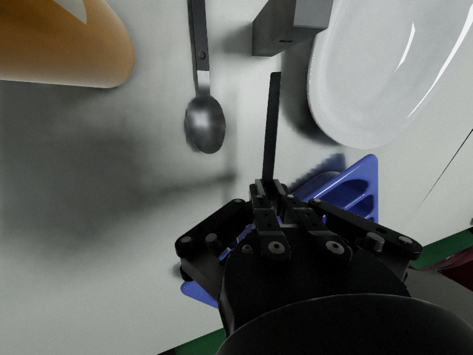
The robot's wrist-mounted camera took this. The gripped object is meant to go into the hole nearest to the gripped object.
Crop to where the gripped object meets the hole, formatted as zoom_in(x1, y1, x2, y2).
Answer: zoom_in(220, 20, 320, 120)
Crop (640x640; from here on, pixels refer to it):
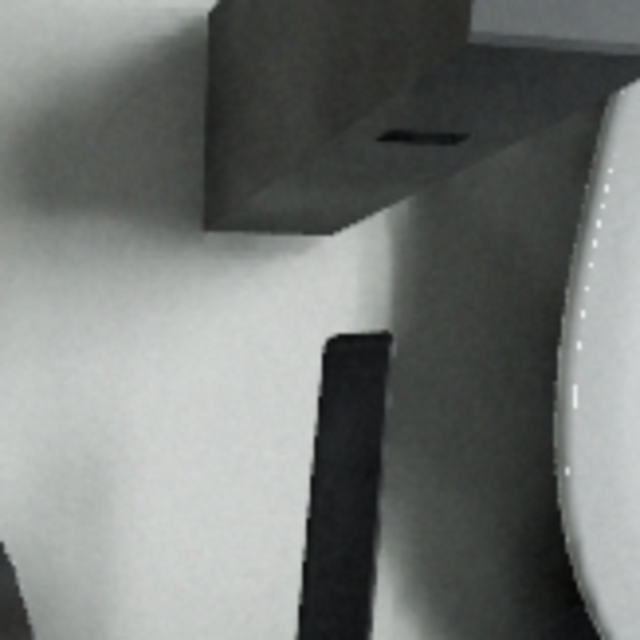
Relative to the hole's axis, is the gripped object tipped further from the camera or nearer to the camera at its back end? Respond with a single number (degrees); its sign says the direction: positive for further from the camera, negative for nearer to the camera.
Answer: -4
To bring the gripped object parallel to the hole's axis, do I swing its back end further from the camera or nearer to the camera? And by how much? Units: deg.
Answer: 4° further
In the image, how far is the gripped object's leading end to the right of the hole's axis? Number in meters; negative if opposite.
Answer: -0.0049
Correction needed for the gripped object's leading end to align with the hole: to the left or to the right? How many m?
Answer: 0.0049 m right
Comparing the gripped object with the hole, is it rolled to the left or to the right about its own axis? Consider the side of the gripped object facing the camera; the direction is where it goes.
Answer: Left
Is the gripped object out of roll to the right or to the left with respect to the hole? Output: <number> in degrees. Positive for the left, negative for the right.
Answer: +30
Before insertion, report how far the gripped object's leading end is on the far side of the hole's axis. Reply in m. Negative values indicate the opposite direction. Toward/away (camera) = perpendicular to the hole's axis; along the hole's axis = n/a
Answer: -0.0018
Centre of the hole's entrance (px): (422, 138)
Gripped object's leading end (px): (360, 332)
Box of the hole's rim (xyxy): [372, 130, 474, 145]
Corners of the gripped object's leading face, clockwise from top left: (323, 332), (395, 328), (396, 333), (326, 337)
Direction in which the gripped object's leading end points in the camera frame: [0.00, -0.91, -0.41]
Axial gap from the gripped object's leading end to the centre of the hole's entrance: 0.0185 m
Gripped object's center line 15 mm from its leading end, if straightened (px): (347, 472)
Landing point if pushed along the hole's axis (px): (378, 137)
